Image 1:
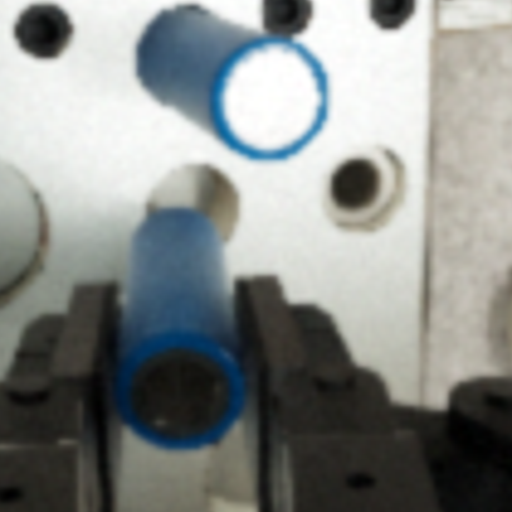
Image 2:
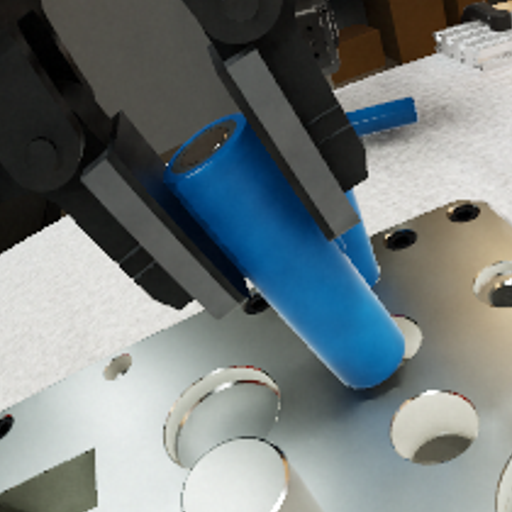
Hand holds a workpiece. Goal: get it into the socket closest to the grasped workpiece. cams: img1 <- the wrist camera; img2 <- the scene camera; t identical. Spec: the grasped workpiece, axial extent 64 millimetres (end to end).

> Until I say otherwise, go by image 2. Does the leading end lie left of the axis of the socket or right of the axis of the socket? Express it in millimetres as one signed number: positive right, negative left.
-3.8
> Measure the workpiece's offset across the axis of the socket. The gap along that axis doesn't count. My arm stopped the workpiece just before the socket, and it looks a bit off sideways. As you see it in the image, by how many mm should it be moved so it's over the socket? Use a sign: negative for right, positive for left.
-3.8 mm
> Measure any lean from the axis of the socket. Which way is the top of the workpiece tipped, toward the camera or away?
toward
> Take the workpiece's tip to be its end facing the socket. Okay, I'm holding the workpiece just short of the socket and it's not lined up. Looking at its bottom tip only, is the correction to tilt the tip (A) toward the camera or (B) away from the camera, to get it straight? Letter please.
A
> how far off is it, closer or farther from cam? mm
closer, 6.8 mm
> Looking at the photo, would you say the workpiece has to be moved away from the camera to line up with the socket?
Yes
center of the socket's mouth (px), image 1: (193, 212)
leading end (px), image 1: (176, 250)
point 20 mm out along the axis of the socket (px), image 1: (223, 240)
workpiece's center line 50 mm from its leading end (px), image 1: (179, 354)
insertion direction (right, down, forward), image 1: [-0.23, -0.33, 0.92]
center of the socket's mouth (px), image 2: (383, 342)
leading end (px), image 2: (371, 356)
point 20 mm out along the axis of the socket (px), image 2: (362, 279)
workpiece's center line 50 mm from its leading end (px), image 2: (246, 201)
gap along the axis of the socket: 3.3 mm
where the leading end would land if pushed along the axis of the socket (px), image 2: (375, 365)
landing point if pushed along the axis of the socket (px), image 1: (172, 245)
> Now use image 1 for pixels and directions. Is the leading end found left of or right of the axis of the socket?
left
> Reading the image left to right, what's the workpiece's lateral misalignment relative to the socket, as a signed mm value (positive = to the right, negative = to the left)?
-4.2 mm
